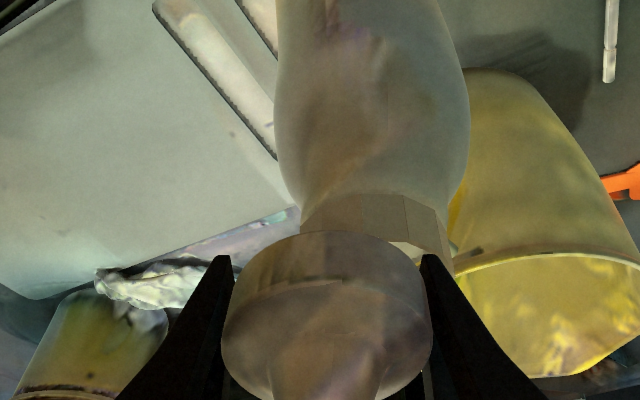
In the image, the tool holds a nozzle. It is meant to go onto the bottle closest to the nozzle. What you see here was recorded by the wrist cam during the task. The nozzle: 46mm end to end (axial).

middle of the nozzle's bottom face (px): (328, 298)
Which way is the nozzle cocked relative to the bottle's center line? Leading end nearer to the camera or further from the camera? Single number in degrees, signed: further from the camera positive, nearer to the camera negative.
13
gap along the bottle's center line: 7.0 mm
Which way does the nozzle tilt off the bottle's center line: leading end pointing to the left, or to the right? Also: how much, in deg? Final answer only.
left, 1°
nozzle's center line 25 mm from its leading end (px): (332, 389)
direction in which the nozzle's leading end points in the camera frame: [-0.02, -0.57, 0.82]
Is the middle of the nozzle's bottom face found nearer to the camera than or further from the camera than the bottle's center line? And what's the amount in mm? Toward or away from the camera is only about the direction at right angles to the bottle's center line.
nearer, 6.4 mm
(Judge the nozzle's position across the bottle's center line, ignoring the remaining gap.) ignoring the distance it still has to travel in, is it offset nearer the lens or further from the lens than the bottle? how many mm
nearer the lens, 6.4 mm
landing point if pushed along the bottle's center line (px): (327, 273)
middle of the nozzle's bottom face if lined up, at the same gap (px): (377, 310)
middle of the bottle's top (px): (375, 285)
